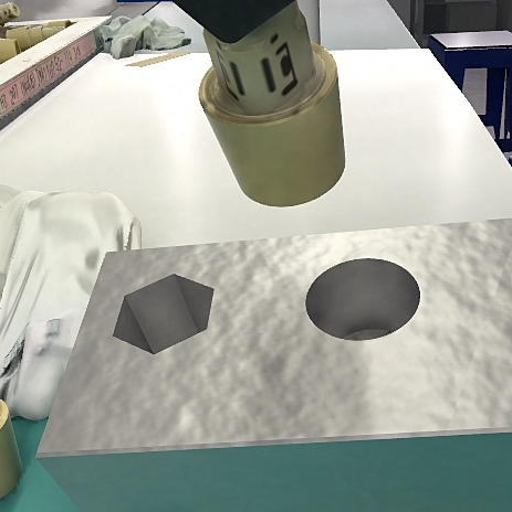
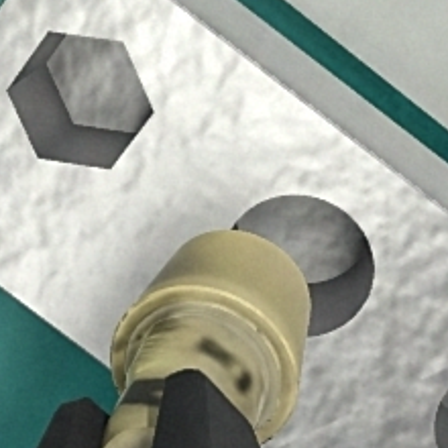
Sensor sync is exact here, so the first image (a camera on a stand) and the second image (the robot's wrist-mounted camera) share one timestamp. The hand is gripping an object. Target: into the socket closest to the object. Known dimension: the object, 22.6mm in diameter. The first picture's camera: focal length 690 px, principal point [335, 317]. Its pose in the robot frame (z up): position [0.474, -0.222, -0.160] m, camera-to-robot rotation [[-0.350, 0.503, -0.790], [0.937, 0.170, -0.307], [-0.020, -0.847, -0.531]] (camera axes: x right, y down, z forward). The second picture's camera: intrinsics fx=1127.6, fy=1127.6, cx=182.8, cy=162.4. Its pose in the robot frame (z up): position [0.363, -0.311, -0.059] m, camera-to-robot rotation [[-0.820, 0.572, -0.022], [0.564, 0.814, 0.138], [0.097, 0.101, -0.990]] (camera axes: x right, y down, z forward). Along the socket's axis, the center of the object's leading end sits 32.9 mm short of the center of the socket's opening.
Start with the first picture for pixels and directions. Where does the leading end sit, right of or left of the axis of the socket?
Left
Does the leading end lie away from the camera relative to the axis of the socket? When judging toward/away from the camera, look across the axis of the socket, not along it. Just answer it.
Yes
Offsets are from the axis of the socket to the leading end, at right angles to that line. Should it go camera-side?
Yes.
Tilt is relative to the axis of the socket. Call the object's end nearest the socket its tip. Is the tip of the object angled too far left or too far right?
Too far right
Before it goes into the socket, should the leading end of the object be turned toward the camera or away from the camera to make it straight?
toward
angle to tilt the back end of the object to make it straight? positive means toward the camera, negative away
-7.4°
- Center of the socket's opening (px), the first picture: [362, 297]
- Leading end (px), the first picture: [291, 168]
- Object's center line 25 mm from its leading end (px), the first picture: [258, 48]
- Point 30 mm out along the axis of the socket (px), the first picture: [347, 183]
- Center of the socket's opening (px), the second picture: [297, 267]
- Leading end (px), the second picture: [235, 297]
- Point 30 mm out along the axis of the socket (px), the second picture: [286, 345]
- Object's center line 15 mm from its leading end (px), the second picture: [210, 354]
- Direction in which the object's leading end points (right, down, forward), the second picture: [0.24, -0.34, 0.91]
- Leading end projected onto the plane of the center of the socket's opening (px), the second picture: [256, 220]
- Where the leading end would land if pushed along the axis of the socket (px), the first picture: [316, 293]
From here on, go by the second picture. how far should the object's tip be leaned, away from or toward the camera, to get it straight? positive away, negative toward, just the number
+6.1°
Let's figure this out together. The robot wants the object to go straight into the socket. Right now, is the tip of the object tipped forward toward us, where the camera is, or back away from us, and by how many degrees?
Forward toward us, 6.1 degrees.
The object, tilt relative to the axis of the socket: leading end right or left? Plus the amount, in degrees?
Right, 4.9°
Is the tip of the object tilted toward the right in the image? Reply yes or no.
yes
